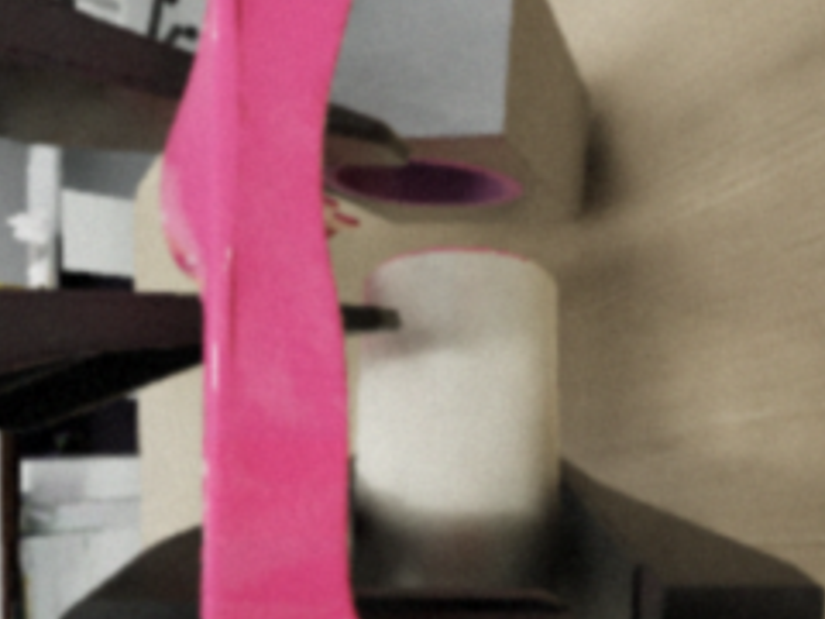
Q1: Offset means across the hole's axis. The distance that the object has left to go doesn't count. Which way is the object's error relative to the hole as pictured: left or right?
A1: Right
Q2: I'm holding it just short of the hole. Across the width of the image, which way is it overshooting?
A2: To the right.
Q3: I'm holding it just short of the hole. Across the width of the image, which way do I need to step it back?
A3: To the left.
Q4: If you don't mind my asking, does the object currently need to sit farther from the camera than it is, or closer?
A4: farther
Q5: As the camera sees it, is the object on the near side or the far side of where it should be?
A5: the near side
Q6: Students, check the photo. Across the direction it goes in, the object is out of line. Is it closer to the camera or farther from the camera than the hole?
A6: Closer
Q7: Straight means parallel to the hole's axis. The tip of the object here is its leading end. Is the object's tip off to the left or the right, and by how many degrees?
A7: The left, 2°
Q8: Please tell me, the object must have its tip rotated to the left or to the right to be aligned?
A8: To the right.
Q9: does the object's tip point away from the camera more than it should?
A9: yes
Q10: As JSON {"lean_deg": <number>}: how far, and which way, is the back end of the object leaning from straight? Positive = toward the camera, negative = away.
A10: {"lean_deg": 17}
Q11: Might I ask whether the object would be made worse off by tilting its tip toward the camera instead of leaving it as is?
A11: No
